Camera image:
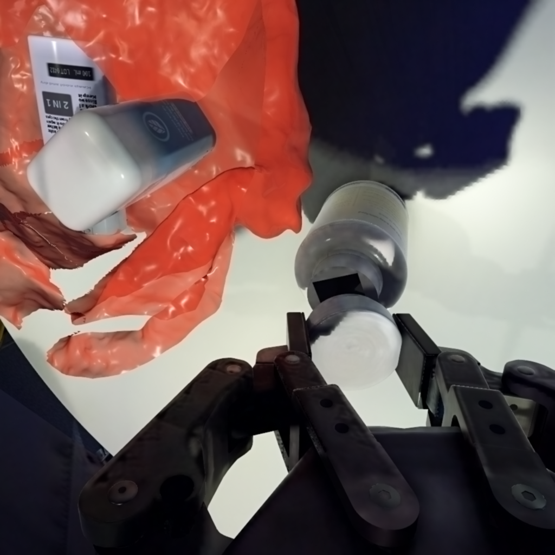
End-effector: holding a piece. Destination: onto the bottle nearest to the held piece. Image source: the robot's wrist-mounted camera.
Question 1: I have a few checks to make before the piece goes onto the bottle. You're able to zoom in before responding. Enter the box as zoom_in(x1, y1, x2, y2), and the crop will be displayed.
zoom_in(250, 220, 430, 400)
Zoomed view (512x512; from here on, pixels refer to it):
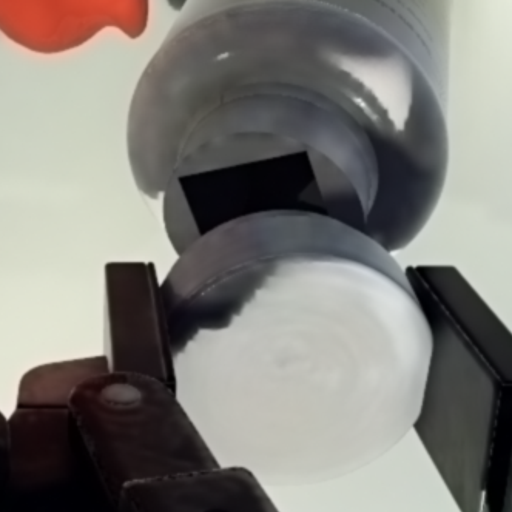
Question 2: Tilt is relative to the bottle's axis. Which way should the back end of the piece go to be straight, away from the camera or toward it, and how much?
Away from the camera, 6.9 degrees.
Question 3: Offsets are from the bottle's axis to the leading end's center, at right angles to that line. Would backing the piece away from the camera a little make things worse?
Yes
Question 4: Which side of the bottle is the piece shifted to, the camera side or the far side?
The far side, 8 mm.
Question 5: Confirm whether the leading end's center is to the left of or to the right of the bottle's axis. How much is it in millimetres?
6 mm right
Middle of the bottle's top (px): (261, 221)
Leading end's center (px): (275, 315)
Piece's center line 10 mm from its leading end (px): (286, 354)
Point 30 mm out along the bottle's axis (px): (227, 338)
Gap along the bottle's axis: 12 mm
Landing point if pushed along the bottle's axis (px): (286, 268)
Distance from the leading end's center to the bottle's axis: 10 mm
